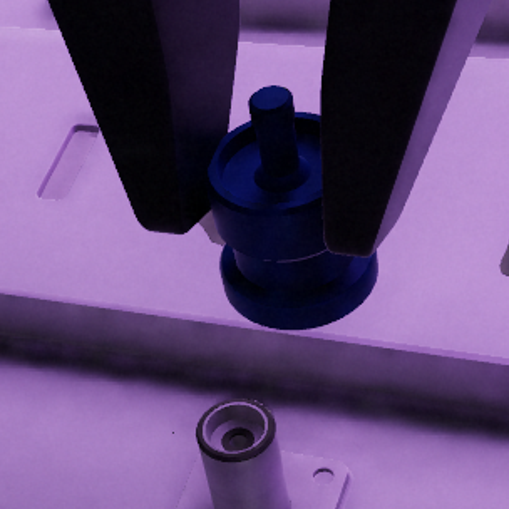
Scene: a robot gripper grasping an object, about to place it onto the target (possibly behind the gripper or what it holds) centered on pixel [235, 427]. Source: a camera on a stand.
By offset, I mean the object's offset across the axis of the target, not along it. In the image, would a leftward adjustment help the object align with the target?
Yes
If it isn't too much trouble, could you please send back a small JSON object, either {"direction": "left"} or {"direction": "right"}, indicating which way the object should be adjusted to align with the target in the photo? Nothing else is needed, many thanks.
{"direction": "left"}
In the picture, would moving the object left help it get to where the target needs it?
Yes
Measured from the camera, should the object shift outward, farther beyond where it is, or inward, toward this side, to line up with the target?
Inward
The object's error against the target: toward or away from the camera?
Away
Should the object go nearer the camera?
Yes
